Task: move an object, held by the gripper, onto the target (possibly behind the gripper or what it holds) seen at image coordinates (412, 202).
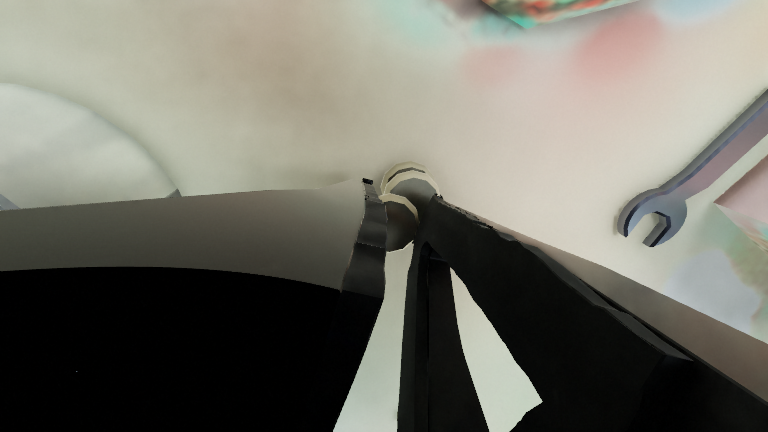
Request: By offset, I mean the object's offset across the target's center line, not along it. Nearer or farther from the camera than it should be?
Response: farther

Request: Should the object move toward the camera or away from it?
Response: toward

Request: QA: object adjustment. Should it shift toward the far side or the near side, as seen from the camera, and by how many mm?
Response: Near side, 2.5 mm

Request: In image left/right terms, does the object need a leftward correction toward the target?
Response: No

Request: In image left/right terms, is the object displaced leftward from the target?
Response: Yes

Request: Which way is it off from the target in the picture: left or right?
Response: Left

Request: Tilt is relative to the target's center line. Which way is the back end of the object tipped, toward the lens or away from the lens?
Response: Toward the lens
